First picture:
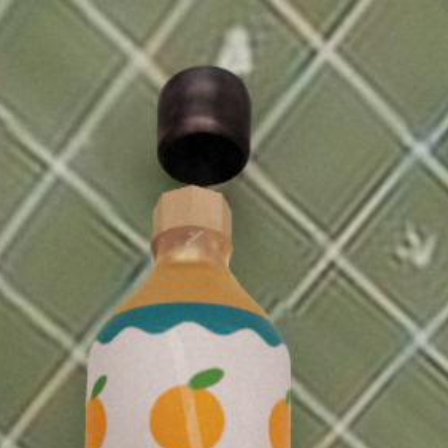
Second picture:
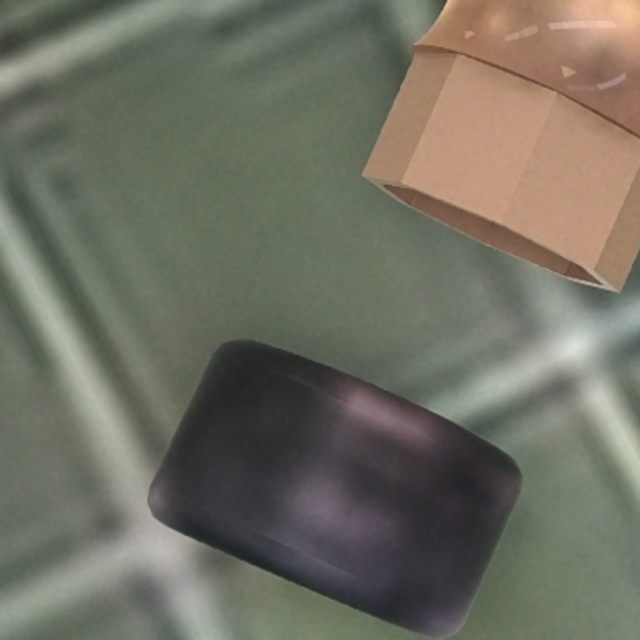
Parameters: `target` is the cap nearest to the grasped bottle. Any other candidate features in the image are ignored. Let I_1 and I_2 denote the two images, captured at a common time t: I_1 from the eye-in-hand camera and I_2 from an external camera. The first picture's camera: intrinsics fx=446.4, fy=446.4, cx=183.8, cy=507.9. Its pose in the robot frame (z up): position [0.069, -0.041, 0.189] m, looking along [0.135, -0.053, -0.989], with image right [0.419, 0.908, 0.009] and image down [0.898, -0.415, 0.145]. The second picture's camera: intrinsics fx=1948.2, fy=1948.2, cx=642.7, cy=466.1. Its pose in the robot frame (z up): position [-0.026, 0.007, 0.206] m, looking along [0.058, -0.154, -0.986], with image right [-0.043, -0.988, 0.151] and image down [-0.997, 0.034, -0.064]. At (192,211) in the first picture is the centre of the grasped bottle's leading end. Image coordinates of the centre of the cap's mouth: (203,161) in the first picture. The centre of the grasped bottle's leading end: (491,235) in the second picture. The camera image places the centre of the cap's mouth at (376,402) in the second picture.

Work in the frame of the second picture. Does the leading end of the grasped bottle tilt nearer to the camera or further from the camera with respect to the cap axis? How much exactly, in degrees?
Further, 5°

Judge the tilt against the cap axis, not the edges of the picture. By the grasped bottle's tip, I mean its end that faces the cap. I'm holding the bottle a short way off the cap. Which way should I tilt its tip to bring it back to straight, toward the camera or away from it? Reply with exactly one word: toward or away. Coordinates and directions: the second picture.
toward

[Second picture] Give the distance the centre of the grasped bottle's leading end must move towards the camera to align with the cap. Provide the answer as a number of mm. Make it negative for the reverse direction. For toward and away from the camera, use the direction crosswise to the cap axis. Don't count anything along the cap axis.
-4.7

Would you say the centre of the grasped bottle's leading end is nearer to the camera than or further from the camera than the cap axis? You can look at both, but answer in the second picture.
Nearer
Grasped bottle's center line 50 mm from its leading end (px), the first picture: (188,372)
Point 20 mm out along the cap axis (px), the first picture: (202,228)
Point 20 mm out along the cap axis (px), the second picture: (466,201)
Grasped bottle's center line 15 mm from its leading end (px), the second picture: (561,80)
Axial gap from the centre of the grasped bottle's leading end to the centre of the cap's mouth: 17.2 mm
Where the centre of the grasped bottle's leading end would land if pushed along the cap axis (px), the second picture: (412,413)
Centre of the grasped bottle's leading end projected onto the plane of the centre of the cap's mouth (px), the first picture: (193,151)

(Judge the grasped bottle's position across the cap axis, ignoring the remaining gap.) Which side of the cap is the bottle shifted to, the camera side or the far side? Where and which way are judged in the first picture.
The camera side, 4.8 mm.
